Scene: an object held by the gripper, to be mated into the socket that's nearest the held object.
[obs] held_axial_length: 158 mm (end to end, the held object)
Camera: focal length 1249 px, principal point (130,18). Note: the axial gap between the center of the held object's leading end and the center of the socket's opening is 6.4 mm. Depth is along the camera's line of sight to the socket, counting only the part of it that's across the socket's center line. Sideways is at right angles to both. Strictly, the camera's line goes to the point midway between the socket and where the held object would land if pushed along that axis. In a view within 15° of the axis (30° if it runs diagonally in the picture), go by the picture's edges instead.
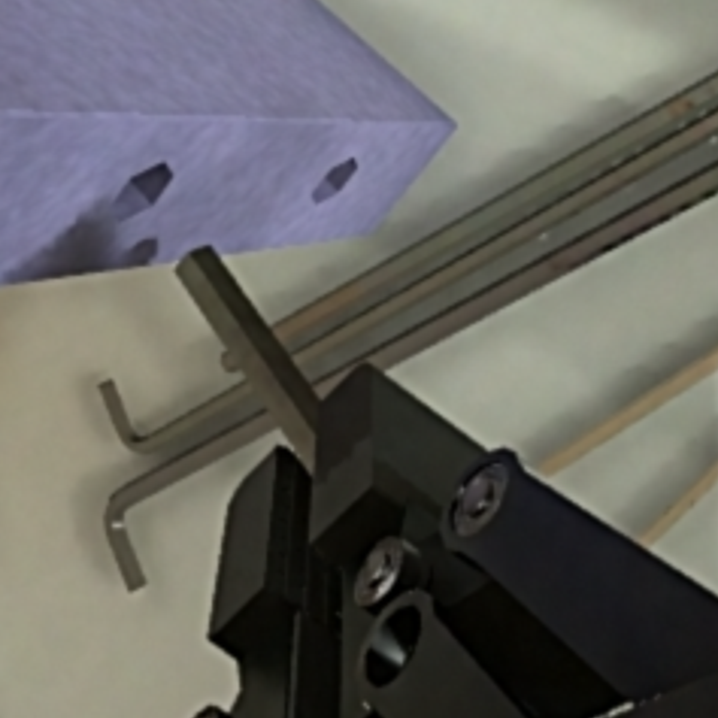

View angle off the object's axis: 66 degrees
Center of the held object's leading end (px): (193,259)
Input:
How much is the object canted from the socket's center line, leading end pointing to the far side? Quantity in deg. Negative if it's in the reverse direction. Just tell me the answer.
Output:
4
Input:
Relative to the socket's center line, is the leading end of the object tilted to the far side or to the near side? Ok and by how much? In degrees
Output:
Far side, 4 degrees
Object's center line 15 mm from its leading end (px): (278,382)
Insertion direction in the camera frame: [-0.60, -0.61, 0.51]
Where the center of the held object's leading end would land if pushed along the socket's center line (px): (153,214)
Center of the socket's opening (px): (141,192)
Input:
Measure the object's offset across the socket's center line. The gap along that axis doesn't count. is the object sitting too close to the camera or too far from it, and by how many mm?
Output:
too far from the camera, 6.0 mm
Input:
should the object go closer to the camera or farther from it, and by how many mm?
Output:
closer to the camera, 6.0 mm
